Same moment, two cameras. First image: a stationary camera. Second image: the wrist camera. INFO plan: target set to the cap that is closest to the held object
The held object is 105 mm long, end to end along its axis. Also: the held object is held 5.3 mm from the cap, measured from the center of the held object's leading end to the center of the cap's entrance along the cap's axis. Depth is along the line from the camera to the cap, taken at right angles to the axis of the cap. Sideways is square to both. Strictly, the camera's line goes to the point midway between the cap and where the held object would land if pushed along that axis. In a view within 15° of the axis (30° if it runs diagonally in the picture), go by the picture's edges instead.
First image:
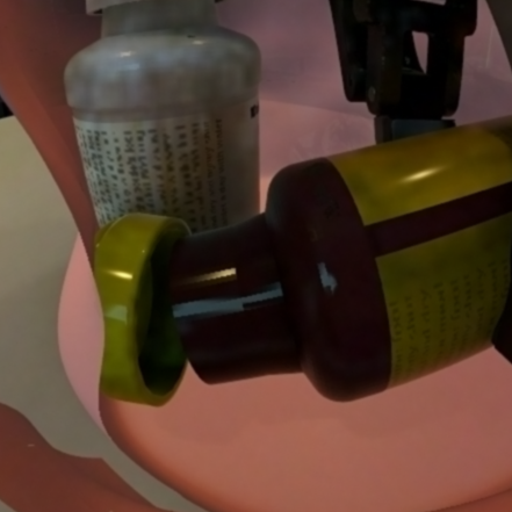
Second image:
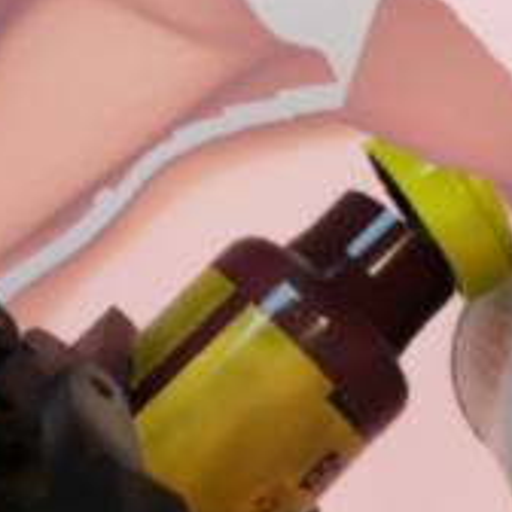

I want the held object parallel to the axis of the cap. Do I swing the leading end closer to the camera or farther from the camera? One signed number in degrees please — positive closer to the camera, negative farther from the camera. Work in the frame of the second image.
13
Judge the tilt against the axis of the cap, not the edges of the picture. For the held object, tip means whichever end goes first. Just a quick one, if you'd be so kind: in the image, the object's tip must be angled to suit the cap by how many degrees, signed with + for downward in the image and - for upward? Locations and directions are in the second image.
+12°
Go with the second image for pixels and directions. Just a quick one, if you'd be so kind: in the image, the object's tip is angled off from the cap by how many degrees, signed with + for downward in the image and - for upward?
-12°
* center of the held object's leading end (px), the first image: (199, 310)
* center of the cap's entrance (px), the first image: (173, 313)
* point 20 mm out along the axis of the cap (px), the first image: (270, 323)
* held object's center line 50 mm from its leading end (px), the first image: (430, 250)
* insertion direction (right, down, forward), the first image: [-0.99, -0.04, 0.10]
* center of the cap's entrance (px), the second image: (414, 223)
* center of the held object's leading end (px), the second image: (397, 244)
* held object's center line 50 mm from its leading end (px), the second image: (225, 418)
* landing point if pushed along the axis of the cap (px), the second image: (419, 230)
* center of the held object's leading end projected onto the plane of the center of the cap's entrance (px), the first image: (175, 307)
